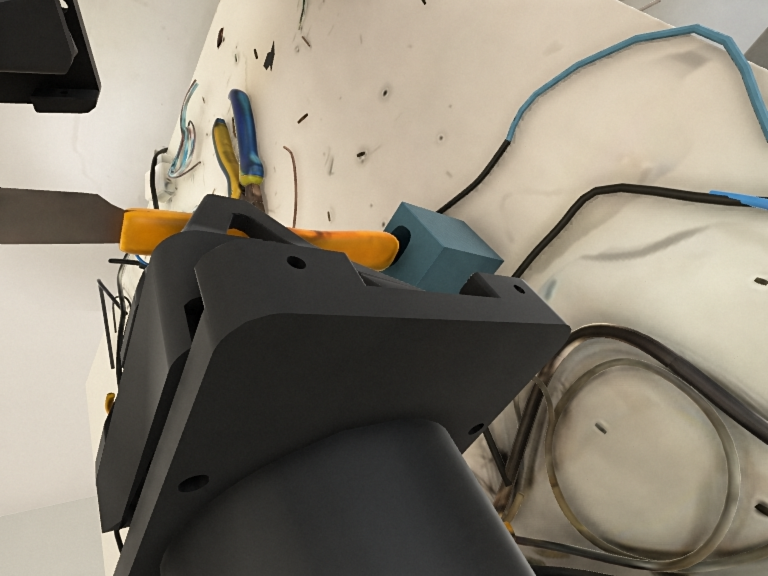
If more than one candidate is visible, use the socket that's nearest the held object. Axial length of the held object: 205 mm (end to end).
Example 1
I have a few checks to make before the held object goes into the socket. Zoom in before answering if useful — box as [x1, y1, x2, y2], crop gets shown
[300, 160, 450, 310]
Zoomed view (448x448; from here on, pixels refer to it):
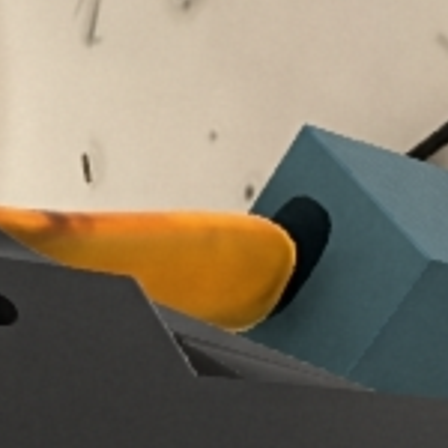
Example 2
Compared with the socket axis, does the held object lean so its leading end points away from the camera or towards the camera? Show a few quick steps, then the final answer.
If it were straight, the held object would be seen about 45° from end-on
It's seen about 47° from end-on
Its back end leans 47 - 45 = 2° away from the camera, so its leading end points towards the camera
So: Towards
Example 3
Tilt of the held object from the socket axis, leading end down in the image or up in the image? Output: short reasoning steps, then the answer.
Leading end at (273, 277)
30 mm back along its center line: (104, 265)
If it were straight, that would be at (112, 246)
The difference has a component of 20.1 px down in the image
At about 7.72 px/mm, that's 20.1 / 7.72 = 2.6 mm
Its back end leans asin(2.6 / 30) = 5° that way, so its leading end points up in the image
So: Up
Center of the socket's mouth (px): (283, 257)
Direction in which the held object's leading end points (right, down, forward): [0.75, 0.00, 0.67]
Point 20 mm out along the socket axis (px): (180, 235)
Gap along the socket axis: 1.3 mm
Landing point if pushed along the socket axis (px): (280, 279)
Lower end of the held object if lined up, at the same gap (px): (276, 256)
